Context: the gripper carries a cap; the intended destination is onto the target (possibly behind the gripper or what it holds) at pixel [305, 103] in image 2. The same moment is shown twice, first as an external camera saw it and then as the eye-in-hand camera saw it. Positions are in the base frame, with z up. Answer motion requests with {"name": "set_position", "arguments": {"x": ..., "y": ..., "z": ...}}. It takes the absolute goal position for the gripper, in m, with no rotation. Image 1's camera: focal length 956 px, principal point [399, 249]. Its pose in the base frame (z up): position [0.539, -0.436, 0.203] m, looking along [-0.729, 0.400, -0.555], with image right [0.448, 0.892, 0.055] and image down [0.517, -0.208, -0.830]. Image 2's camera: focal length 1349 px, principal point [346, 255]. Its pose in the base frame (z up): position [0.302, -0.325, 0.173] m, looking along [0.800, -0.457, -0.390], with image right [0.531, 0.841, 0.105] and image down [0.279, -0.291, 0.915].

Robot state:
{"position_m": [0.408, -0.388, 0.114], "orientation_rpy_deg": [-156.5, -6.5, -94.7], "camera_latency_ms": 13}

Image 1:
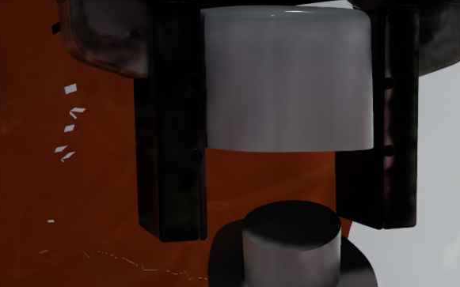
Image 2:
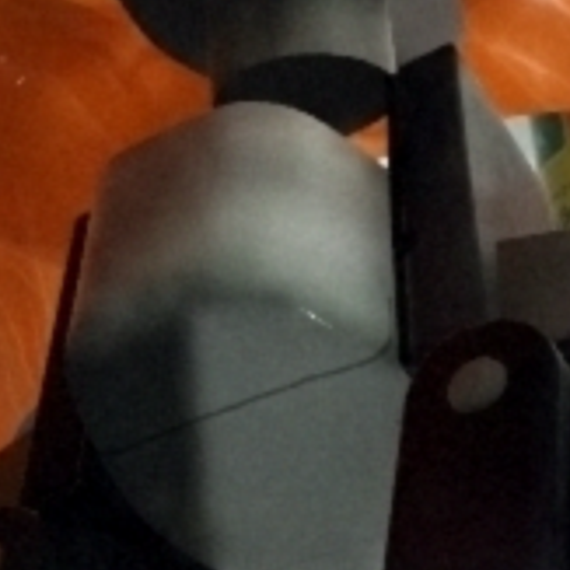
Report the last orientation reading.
[-156.5, -6.5, -94.7]
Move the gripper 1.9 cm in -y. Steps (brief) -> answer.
Now at [0.408, -0.388, 0.114]
Move by [0.000, -0.019, 0.000]
x: 0.408 + 0.000 = 0.408
y: -0.388 - 0.019 = -0.407
z: 0.114 + 0.000 = 0.114
Answer: {"name": "set_position", "arguments": {"x": 0.408, "y": -0.407, "z": 0.114}}
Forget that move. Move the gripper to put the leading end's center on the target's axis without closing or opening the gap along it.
{"name": "set_position", "arguments": {"x": 0.406, "y": -0.384, "z": 0.114}}
